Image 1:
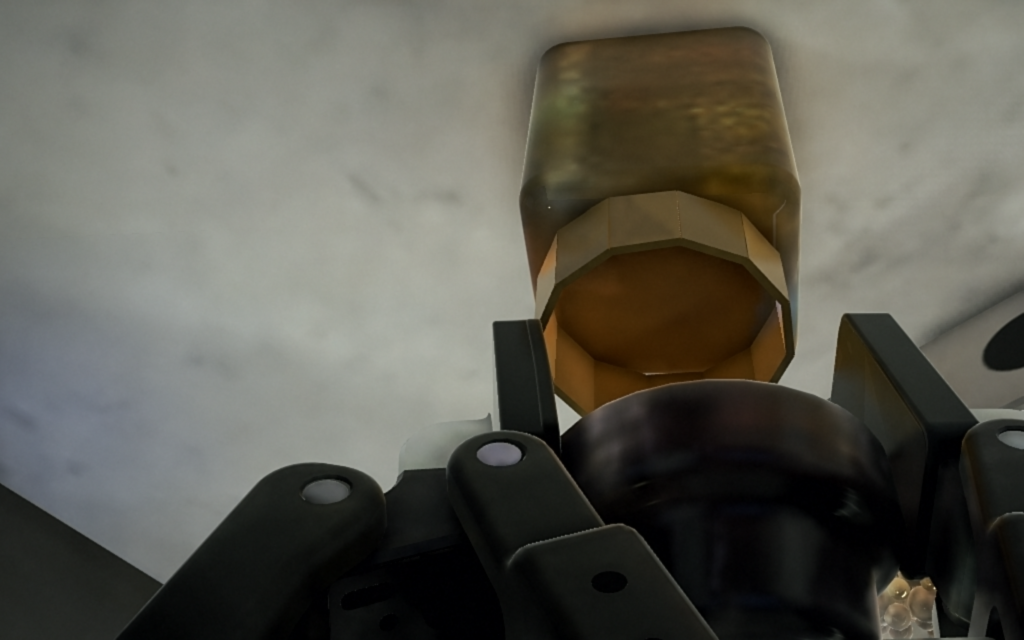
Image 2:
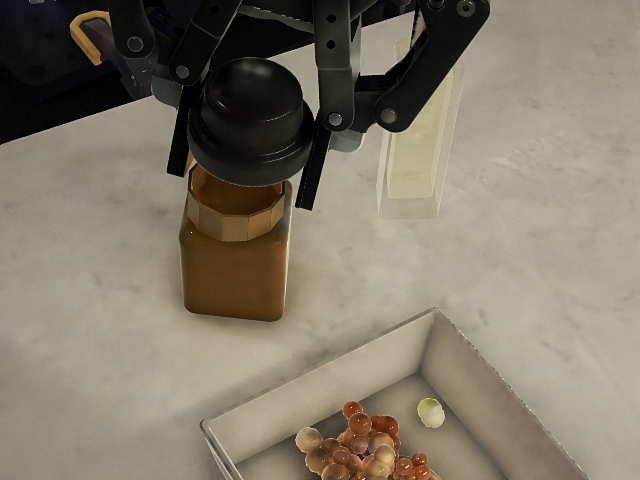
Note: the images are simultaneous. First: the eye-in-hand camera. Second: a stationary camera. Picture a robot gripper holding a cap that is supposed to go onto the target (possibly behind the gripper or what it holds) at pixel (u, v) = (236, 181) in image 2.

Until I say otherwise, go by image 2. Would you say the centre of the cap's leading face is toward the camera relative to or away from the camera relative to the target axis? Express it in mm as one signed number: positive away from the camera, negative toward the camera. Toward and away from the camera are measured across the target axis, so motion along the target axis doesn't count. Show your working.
Image 2: leading end at [250, 144], target at [236, 181]
Image 1: leading end at [707, 476], target at [663, 345]
Let g be the gap along the axis, d the offset away from image 2's camera, and s the offset to the right in image 2
s ≈ 4.4 mm
In image 2 it looks 14.3 mm out along the axis: 0.71 g + 0.71 d = 14.3
In image 1 it looks 17.9 mm out along the axis: 0.64 g - 0.77 d - 0.07 s = 17.9
Solving: g = 23.9 mm, d = -3.8 mm
Final answer: -3.8
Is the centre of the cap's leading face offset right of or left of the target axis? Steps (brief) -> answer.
Leading end at [250, 144], target at [236, 181]
Gap along the axis ≈ 24.1 mm
Pushed straight on, it lands at [247, 189]
Its miss has a component of 11.3 px right
Scale that way ≈ 2.56 px/mm
Offset = 11.3 / 2.56 = 4.4 mm
Final answer: Right
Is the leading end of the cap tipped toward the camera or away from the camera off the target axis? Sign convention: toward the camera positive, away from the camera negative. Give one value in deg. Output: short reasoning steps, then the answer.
If it were straight, the cap would be seen about 47° from end-on
It's seen about 39° from end-on
Its back end leans 47 - 39 = 8° toward the camera, so its leading end points away from the camera
Final answer: -8
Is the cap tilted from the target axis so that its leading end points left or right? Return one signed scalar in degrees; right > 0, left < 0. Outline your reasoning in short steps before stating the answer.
Leading end at [250, 144]
30 mm back along its center line: [253, 90]
If it were straight, that would be at [253, 82]
The difference has a component of 0.6 px right
At about 2.83 px/mm, that's 0.6 / 2.83 = 0.2 mm
Its back end leans asin(0.2 / 30) = 0° that way
Final answer: 0
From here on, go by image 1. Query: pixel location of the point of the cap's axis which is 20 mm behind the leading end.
[722, 608]
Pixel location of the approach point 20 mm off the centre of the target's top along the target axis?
[669, 438]
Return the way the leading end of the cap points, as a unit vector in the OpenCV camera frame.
[0.03, -0.71, 0.70]
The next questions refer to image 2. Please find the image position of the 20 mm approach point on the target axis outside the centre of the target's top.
[238, 144]
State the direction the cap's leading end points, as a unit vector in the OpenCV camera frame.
[-0.09, 0.57, 0.82]
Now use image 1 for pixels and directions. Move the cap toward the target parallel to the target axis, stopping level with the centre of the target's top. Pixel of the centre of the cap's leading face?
[696, 360]
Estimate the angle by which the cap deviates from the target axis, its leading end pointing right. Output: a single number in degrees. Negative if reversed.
-1
